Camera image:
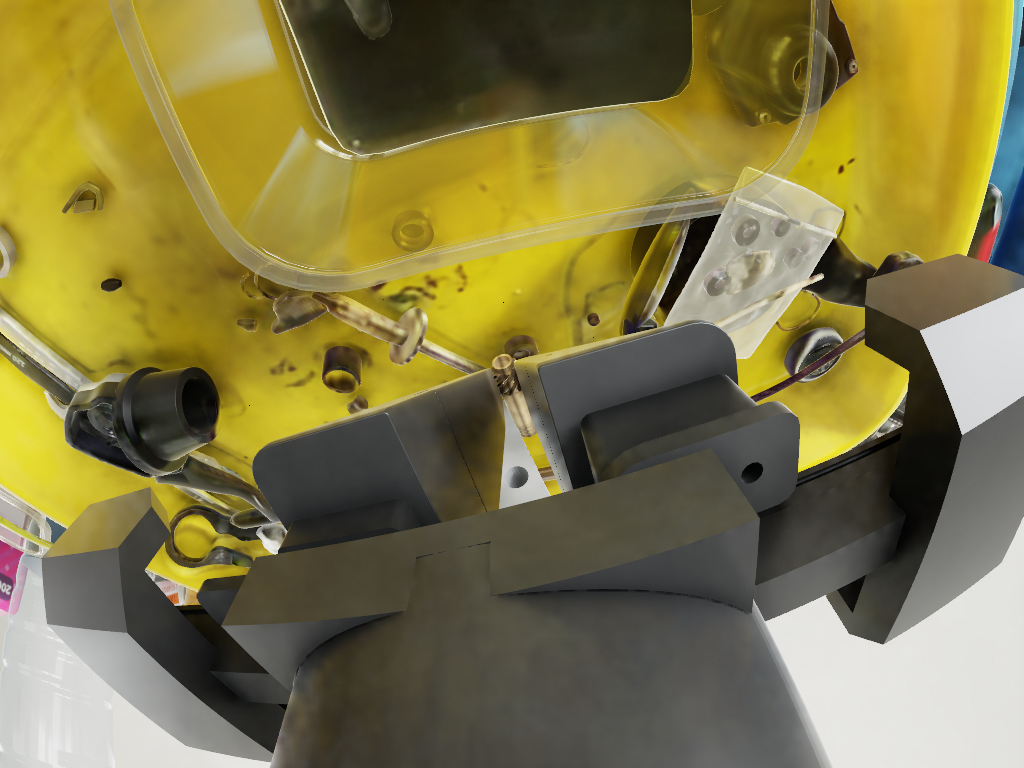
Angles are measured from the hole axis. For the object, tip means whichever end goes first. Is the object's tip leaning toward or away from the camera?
It's leaning toward the camera.
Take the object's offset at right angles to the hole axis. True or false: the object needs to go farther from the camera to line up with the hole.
False
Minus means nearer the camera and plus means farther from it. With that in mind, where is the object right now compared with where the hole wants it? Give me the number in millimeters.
+8.7 mm
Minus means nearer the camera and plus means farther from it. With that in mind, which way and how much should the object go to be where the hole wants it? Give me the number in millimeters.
-8.7 mm
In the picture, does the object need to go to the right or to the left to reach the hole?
It needs to go to the left.
